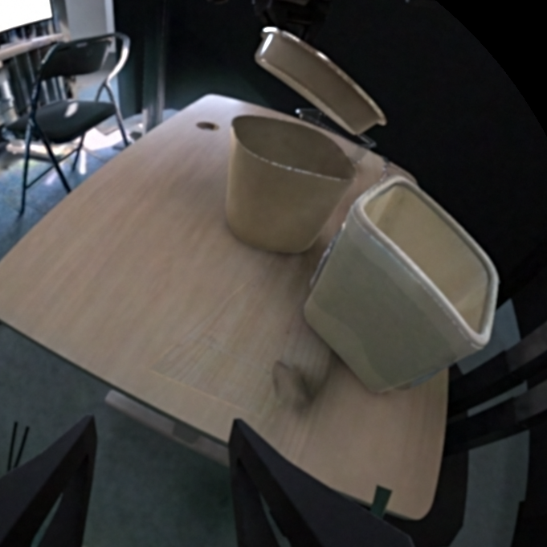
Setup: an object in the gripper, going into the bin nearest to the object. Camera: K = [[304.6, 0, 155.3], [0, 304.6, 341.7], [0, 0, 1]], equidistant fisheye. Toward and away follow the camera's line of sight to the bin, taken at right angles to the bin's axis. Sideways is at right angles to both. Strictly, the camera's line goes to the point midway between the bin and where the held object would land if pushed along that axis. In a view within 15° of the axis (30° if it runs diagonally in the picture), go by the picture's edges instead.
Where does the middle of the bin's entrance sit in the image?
(295, 142)
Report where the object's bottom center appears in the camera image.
(305, 94)
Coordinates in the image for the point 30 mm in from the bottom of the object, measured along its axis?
(321, 75)
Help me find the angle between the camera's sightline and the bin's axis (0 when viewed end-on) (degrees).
69°
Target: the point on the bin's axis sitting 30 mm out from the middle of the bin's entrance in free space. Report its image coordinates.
(301, 119)
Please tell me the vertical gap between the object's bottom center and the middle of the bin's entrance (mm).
58 mm
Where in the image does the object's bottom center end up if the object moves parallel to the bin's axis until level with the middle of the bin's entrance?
(293, 137)
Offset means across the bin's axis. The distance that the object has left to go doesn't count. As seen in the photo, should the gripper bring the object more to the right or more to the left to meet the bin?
It should bring it more to the right.
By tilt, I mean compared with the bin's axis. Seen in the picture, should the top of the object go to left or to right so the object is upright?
left
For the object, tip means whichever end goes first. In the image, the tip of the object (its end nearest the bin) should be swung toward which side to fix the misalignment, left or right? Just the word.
right
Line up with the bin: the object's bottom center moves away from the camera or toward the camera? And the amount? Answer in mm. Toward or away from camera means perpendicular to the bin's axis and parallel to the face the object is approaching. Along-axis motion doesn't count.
Unclear from this view: probably between 17 mm toward and 2 mm toward. A closer look or another angle would help.
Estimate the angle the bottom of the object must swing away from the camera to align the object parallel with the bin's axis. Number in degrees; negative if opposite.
16
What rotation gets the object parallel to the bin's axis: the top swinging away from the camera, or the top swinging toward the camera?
Toward
